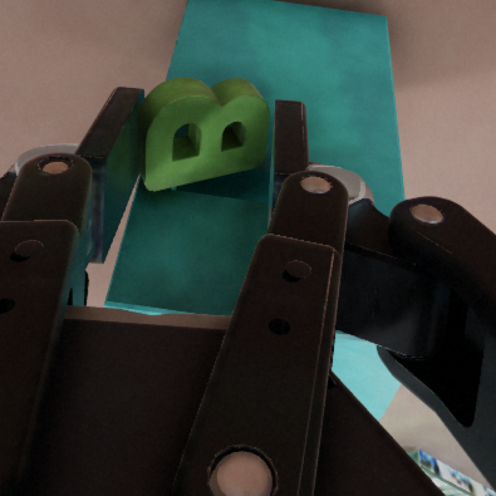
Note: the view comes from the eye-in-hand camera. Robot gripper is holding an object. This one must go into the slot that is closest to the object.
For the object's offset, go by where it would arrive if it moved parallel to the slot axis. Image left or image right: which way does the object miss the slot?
Image left

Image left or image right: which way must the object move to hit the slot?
Image right

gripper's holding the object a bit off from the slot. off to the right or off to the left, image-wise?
to the left

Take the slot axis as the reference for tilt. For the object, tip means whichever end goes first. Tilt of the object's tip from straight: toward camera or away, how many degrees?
Toward, 15°

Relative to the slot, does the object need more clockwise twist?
Yes.

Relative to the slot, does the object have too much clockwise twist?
No.

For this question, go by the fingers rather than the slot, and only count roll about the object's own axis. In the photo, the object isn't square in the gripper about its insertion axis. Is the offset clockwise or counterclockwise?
Counterclockwise
